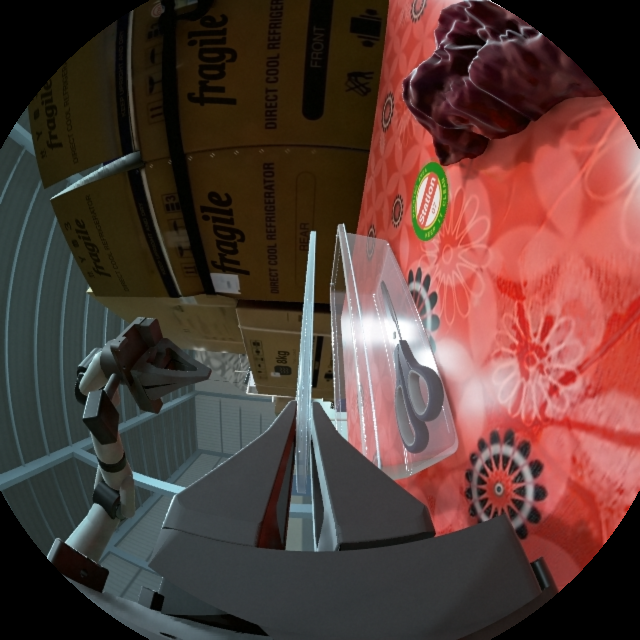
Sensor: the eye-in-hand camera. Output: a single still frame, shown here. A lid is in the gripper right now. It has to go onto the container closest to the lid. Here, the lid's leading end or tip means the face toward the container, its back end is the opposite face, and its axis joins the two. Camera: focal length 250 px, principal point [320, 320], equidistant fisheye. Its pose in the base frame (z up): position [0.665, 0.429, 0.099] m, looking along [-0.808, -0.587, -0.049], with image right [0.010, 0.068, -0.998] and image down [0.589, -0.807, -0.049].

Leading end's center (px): [311, 328]
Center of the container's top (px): [339, 337]
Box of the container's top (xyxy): [329, 221, 368, 497]
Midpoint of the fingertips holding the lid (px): [304, 410]
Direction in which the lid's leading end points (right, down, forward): [1.00, 0.05, 0.04]
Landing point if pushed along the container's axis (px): [338, 329]
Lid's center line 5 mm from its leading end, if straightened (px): [306, 328]
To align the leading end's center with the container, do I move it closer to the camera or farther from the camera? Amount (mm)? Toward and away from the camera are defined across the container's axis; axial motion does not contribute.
Unclear from this view: probably between 36 mm closer and 6 mm closer. I'd look again from closer, or from another side.
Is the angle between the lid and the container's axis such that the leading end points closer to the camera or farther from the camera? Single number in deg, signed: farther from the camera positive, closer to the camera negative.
0
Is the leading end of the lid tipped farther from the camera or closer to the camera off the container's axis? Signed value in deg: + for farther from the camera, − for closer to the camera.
0
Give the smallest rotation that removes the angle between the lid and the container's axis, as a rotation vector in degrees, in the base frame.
[0, 0, 0]
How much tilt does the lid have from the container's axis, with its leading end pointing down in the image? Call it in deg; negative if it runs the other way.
0
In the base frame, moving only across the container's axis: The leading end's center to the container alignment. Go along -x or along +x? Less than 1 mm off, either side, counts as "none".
+x
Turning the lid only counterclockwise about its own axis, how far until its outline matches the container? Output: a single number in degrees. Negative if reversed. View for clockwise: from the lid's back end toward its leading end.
-9
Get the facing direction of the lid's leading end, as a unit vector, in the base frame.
[0.00, 0.00, -1.00]
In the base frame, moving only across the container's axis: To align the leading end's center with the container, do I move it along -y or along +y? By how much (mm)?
0 mm
